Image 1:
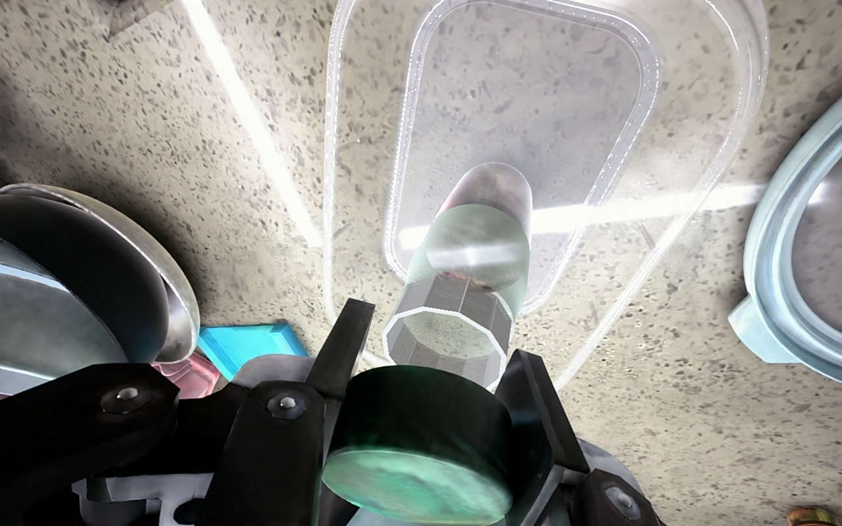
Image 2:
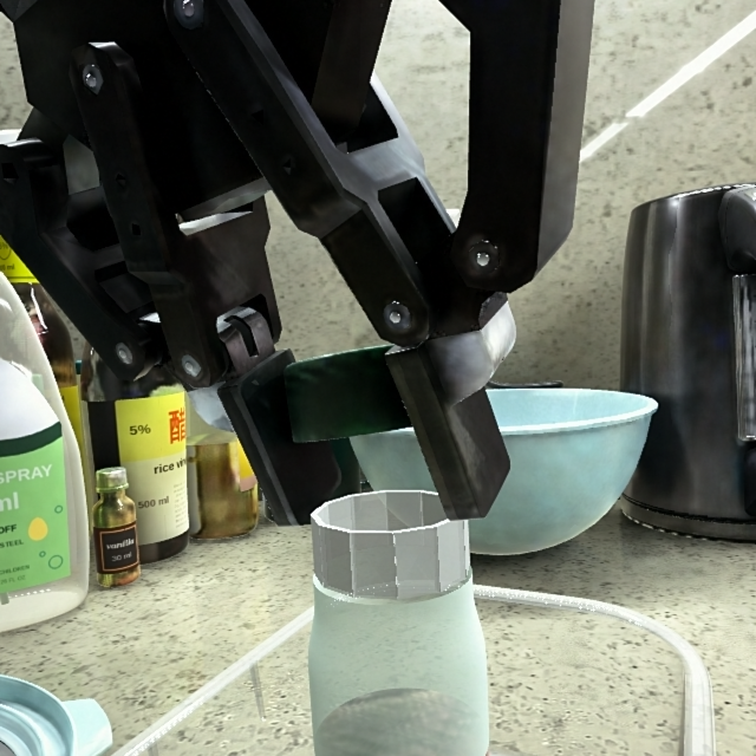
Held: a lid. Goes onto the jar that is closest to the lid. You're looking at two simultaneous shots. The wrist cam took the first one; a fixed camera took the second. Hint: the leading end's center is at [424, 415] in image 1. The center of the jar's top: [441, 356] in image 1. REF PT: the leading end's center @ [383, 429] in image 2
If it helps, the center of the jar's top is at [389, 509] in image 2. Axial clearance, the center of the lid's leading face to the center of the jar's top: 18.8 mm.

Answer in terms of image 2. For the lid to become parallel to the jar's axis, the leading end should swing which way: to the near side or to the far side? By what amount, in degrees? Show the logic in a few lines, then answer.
If it were straight, the lid would be seen about 81° from end-on
It's seen about 87° from end-on
Its back end leans 87 - 81 = 6° to the far side, so its leading end points to the near side
Answer: Far side, 6 degrees
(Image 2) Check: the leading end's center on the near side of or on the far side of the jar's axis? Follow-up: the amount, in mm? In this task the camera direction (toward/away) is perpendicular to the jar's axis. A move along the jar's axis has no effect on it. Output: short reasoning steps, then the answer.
Image 2: leading end at [383, 429], jar at [389, 509]
Image 1: leading end at [424, 415], jar at [441, 356]
Let g be the gap along the axis, d the offset away from image 2's camera, and s the offset to the right in image 2
s ≈ -0.3 mm
In image 2 it looks 18.1 mm out along the axis: 0.96 g + 0.27 d = 18.1
In image 1 it looks 0.2 mm across the axis (right is positive): 0.43 d - 0.9 s = 0.2
Solving: g = 18.9 mm, d = -0.2 mm
Answer: Near side, 0.2 mm
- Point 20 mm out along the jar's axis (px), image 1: [421, 419]
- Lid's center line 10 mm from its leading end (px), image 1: [417, 458]
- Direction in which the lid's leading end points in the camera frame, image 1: [0.16, -0.64, 0.75]
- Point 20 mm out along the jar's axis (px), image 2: [384, 423]
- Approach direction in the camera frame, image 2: [0.06, 1.00, 0.07]
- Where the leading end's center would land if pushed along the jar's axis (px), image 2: [387, 509]
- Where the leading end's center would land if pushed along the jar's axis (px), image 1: [442, 356]
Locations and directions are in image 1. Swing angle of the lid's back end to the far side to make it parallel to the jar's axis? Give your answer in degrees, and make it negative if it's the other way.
-3
